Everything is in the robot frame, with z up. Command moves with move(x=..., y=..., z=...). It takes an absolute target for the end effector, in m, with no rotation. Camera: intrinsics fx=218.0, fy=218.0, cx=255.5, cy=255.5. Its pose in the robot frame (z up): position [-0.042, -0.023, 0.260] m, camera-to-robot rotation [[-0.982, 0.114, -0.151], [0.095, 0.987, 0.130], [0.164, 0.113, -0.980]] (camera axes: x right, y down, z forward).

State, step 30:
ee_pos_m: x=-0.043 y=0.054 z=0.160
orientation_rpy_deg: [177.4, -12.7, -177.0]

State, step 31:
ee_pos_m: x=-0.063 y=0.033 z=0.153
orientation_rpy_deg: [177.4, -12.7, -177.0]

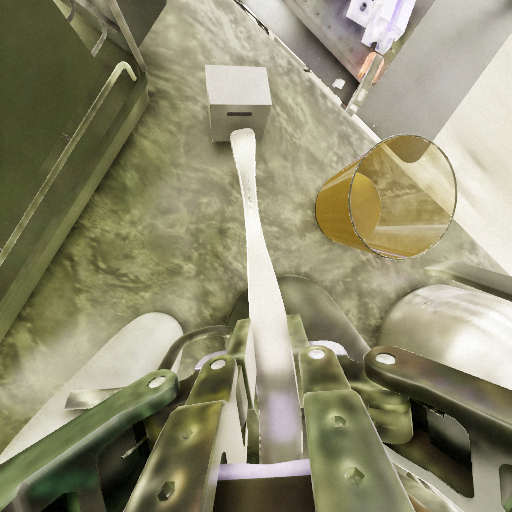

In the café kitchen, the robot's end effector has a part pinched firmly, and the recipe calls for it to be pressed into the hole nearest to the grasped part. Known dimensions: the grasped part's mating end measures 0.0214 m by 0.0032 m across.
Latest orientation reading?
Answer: [177.4, -12.7, -177.0]

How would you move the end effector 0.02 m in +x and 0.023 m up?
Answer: move(x=-0.043, y=0.033, z=0.176)

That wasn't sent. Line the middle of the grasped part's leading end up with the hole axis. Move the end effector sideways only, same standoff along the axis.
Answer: move(x=-0.063, y=0.032, z=0.155)
